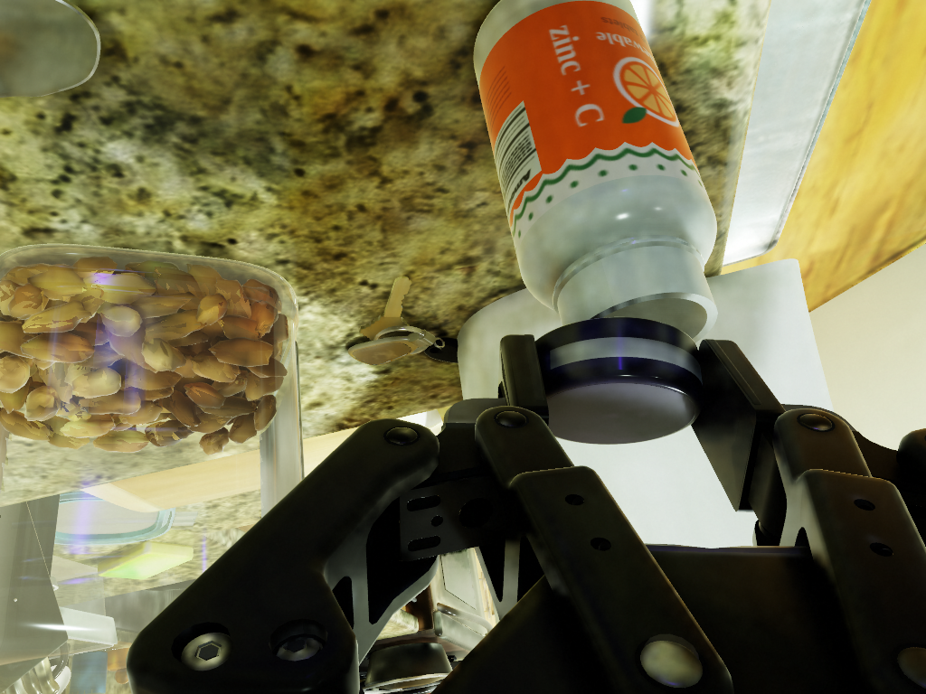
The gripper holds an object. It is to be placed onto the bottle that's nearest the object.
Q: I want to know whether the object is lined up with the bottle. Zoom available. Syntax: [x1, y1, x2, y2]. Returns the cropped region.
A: [440, 140, 840, 540]
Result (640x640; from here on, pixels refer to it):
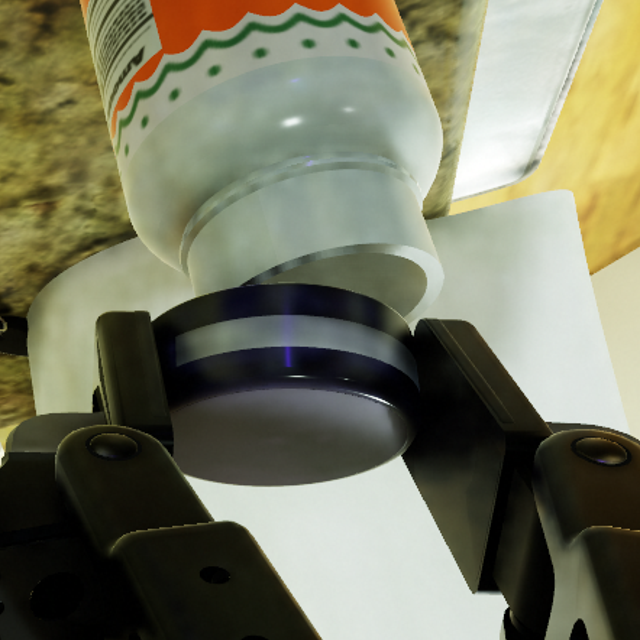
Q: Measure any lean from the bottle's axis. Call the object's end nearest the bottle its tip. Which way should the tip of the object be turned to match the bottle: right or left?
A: Left
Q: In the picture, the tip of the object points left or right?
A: right
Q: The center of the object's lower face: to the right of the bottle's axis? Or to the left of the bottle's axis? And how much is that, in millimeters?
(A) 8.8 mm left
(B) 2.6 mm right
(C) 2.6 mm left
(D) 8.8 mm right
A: A
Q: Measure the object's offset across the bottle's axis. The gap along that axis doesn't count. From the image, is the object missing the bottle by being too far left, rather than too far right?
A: Yes
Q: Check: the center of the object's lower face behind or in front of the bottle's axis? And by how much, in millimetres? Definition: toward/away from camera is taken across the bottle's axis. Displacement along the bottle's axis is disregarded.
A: In front, 2.9 mm
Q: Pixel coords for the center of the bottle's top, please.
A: (323, 309)
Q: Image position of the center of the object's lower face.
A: (271, 348)
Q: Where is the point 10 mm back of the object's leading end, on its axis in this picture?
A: (274, 411)
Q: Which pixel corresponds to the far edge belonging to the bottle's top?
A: (334, 357)
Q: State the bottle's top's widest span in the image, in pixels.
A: 244 px
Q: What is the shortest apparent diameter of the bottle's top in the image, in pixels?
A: 105 px
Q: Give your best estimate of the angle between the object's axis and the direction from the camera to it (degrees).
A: 63°
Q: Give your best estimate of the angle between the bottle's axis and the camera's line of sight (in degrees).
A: 64°
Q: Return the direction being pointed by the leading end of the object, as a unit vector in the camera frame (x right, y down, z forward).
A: [0.04, -0.88, 0.46]
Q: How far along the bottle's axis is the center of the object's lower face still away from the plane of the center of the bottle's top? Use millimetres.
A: 5.3 mm
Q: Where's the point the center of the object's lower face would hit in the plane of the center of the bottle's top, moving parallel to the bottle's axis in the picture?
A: (262, 317)
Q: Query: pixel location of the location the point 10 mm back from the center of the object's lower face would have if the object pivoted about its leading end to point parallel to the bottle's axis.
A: (287, 409)
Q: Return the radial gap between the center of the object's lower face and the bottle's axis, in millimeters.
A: 9.3 mm
